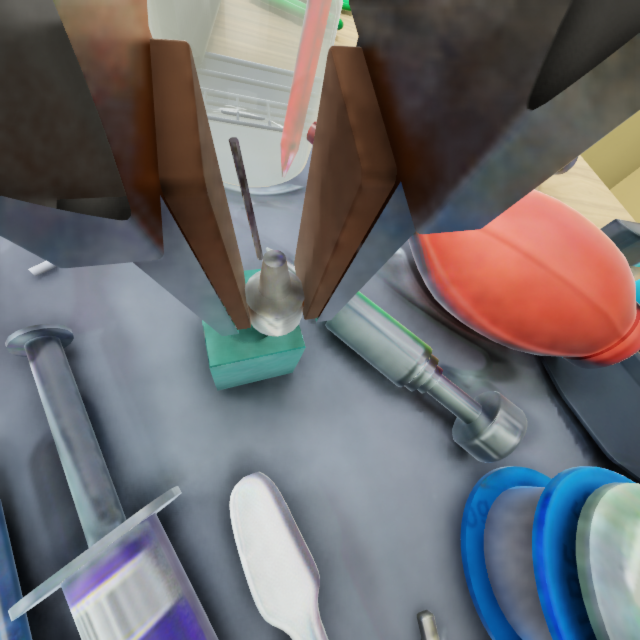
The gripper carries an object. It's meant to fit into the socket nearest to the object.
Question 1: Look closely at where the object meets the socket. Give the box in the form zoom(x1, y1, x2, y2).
zoom(90, 80, 410, 400)
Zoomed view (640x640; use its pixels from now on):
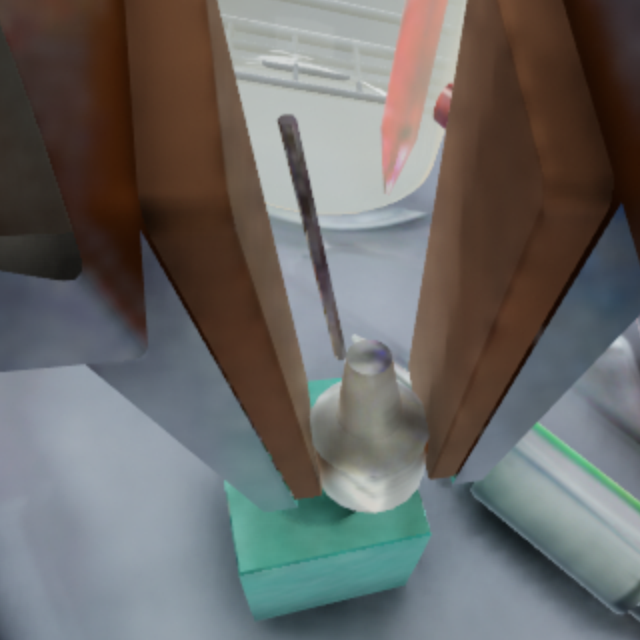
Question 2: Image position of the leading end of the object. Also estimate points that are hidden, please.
[370, 464]
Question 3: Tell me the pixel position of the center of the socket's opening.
[318, 472]
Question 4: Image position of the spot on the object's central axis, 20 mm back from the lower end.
[369, 355]
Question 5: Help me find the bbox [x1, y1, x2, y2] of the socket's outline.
[259, 425, 373, 524]
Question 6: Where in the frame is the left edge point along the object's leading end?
[316, 460]
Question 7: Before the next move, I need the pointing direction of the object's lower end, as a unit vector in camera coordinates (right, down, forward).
[-0.13, 0.47, 0.87]
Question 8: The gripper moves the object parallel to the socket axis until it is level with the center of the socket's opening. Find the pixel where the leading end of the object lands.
[360, 512]
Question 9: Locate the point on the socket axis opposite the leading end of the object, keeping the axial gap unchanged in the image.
[320, 418]
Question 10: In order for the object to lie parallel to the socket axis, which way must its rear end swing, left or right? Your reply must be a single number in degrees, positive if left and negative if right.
-6
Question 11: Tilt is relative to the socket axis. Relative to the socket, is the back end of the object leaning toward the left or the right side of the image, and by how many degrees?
Toward the left side, 6 degrees
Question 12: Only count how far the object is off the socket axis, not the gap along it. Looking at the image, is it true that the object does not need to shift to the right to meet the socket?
Yes
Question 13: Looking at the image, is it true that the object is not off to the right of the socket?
No
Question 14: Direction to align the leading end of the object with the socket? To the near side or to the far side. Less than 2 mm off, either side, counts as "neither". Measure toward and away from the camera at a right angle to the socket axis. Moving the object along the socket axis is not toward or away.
far side
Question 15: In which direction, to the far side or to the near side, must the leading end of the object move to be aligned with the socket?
far side
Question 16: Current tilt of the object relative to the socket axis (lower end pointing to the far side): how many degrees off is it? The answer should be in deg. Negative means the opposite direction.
0
